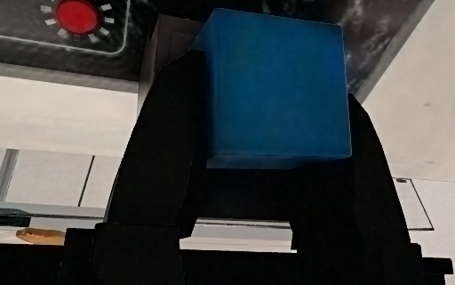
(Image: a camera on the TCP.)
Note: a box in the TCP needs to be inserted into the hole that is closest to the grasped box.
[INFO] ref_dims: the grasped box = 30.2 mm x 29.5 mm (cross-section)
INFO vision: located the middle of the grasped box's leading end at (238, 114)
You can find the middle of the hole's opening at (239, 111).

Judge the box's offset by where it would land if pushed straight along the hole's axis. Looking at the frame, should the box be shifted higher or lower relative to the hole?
Higher

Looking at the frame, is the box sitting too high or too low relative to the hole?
Too low

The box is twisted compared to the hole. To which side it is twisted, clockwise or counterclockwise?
Counterclockwise

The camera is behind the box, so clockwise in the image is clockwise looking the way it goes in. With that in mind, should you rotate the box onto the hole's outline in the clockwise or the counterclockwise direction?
Rotate it in the clockwise direction.

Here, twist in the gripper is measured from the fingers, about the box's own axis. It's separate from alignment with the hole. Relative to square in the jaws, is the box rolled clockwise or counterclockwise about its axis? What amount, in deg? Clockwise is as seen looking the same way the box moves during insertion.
Counterclockwise, 5°

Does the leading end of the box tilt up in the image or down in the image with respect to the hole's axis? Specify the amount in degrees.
0°

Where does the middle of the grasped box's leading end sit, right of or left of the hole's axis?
Left

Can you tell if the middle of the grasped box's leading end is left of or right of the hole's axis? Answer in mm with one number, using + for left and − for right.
1.1
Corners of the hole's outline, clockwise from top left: (184, 45), (294, 65), (292, 174), (174, 165)
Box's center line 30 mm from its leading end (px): (284, 83)
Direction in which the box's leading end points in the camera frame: [-0.36, 0.20, 0.91]
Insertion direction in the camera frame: [-0.36, 0.21, 0.91]
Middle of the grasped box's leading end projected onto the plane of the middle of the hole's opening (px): (235, 115)
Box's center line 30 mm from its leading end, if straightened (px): (285, 82)
